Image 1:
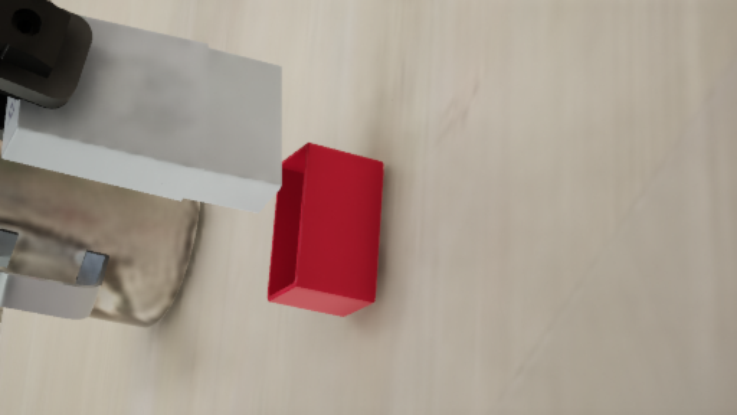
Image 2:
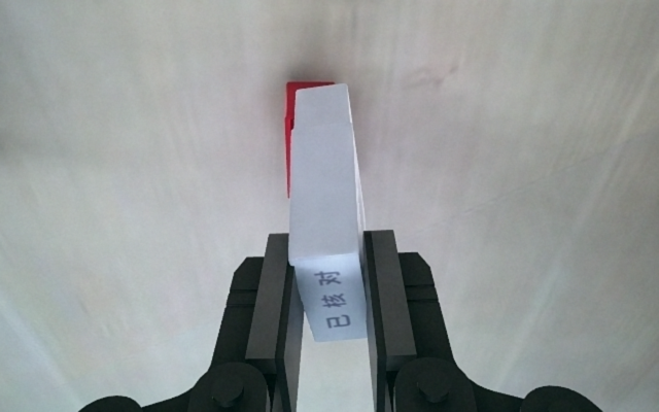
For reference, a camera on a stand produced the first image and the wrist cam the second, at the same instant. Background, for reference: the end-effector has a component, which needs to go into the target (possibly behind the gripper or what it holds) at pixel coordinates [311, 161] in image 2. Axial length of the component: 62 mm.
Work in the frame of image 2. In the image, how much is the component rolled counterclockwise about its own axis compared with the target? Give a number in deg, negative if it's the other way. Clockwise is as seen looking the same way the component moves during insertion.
10
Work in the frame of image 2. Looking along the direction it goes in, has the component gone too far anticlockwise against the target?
Yes
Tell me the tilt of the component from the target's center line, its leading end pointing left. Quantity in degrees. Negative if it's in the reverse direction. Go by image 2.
-1
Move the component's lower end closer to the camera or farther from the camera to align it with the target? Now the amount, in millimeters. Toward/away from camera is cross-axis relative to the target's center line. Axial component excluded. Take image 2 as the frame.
Farther, 17.6 mm
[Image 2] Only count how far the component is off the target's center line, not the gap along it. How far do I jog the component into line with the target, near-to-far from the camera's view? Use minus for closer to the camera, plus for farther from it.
+17.6 mm
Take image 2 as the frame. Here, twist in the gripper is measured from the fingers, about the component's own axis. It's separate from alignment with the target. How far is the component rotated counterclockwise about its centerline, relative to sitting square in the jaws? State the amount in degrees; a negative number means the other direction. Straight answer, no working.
6
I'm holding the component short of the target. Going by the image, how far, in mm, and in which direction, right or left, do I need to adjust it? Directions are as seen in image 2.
6.1 mm, left
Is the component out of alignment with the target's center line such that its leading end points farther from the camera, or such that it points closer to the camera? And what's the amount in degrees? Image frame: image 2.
Closer, 1 degree
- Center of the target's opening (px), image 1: (287, 221)
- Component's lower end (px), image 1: (269, 139)
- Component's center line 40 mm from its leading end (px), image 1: (110, 102)
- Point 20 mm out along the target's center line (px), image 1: (211, 204)
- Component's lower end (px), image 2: (329, 134)
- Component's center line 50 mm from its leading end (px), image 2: (332, 261)
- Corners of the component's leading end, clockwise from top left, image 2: (295, 89), (346, 82), (359, 172), (314, 177)
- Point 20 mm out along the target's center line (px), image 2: (312, 200)
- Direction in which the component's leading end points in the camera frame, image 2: [-0.02, -0.71, 0.70]
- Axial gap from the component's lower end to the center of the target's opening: 8.9 mm
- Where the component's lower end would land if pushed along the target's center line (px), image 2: (328, 117)
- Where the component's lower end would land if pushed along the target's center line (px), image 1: (302, 147)
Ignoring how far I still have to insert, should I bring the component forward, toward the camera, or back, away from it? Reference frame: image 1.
I should bring it forward.
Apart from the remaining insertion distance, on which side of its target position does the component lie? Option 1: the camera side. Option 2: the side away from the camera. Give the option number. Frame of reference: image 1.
2
